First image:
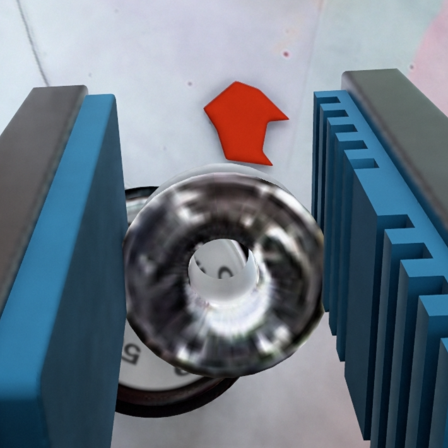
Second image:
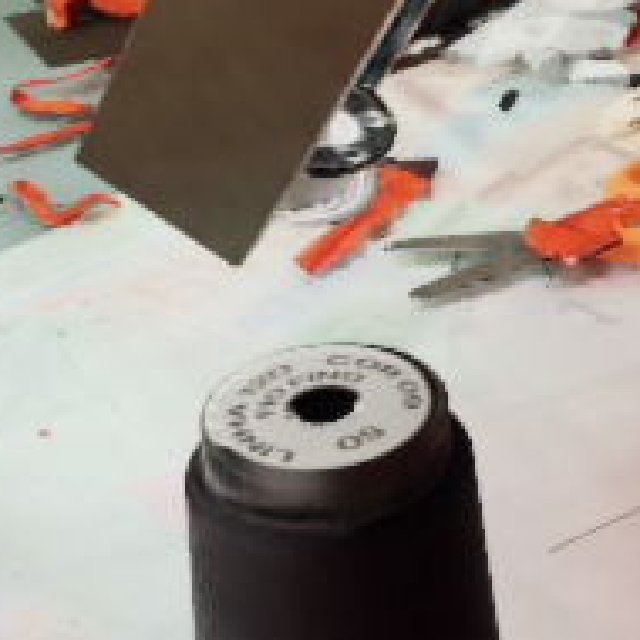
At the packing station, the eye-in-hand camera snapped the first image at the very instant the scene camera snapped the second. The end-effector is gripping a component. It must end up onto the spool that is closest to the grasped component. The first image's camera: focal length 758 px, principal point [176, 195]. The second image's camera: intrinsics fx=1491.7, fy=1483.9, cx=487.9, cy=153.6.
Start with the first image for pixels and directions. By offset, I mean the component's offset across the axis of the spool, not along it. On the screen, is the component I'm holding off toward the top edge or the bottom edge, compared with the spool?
top
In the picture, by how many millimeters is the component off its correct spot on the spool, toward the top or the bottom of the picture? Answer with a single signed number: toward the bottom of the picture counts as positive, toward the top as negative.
-4.8 mm
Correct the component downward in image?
Yes
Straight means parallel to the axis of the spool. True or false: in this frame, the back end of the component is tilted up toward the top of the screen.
False
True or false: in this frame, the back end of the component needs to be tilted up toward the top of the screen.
True
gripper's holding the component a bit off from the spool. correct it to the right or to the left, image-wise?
to the left
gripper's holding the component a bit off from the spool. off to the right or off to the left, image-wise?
to the right
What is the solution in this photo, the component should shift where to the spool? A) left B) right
A
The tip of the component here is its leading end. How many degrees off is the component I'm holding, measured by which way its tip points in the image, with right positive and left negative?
6°
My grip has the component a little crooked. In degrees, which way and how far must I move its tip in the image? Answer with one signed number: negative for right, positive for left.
6°
